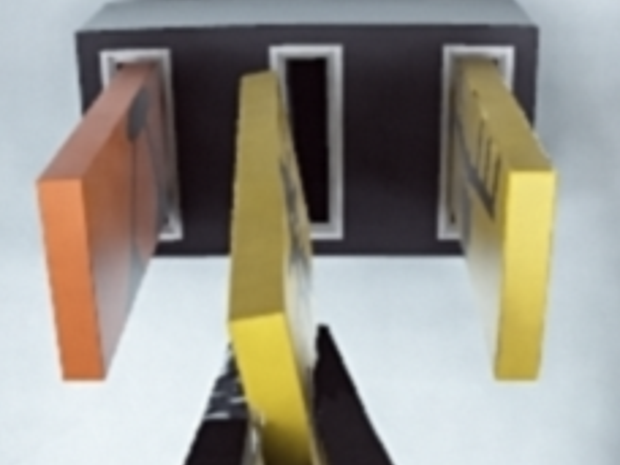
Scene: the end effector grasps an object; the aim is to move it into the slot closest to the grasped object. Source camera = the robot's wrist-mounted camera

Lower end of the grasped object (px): [276, 151]
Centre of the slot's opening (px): [307, 145]
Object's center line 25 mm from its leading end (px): [277, 204]
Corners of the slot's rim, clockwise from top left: [278, 55], [331, 54], [334, 230], [285, 231]
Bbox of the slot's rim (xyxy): [278, 54, 334, 231]
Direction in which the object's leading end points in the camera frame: [0.02, -0.53, 0.85]
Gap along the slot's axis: 5 mm
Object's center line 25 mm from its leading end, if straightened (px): [268, 196]
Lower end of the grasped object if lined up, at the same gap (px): [307, 152]
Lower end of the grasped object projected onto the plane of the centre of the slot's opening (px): [277, 144]
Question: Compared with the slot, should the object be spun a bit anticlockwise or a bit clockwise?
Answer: clockwise
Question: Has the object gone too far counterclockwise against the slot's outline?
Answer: Yes
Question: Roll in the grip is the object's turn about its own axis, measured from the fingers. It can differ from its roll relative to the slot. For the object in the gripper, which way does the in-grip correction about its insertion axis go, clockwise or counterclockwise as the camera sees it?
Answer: clockwise
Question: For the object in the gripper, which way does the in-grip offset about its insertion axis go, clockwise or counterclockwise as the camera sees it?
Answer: counterclockwise
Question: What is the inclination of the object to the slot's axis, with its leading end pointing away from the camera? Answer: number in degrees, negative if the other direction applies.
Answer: -3
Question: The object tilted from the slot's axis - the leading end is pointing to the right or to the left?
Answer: Left
